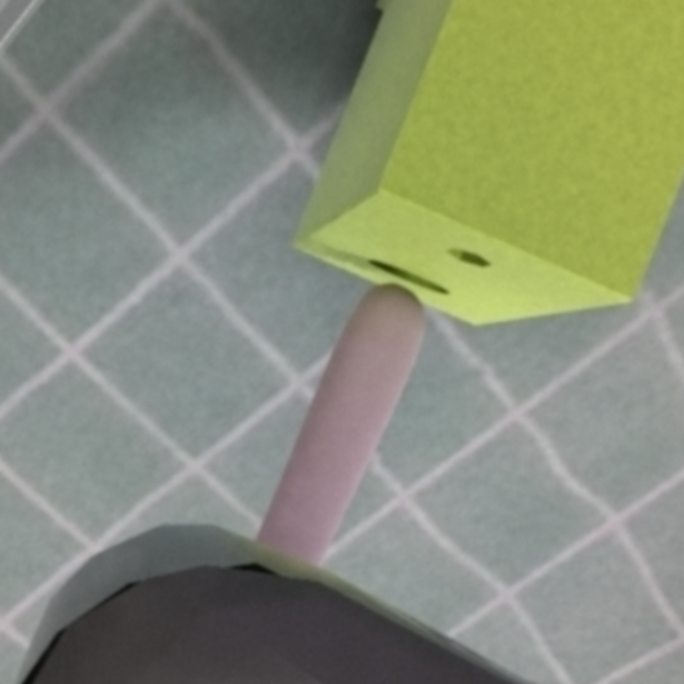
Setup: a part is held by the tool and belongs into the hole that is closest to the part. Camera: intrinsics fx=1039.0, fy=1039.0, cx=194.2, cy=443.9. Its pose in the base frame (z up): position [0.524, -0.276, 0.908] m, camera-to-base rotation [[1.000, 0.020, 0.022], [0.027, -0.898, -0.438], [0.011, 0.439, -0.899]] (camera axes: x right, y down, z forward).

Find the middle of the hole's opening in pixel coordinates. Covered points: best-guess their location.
(408, 277)

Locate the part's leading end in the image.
(404, 287)

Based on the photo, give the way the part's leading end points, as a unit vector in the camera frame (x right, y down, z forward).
[0.43, -0.88, 0.21]

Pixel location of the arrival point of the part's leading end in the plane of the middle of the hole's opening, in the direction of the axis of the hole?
(408, 276)

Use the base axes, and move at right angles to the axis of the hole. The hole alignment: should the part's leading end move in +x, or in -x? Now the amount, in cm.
+x, 0.01 cm

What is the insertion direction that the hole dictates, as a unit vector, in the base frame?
[0.35, 0.85, -0.39]

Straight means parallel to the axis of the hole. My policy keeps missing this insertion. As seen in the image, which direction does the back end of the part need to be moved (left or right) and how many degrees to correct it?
Right, 3 degrees

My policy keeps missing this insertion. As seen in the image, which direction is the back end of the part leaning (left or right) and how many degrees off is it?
Left, 3 degrees

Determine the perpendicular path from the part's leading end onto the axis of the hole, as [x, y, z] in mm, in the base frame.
[0.1, -0.1, -0.2]

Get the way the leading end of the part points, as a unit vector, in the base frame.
[0.42, 0.71, -0.57]

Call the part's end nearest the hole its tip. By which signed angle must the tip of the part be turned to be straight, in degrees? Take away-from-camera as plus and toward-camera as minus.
-13°

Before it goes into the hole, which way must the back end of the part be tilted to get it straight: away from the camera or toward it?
The back end must be tilted 13° away from the camera.
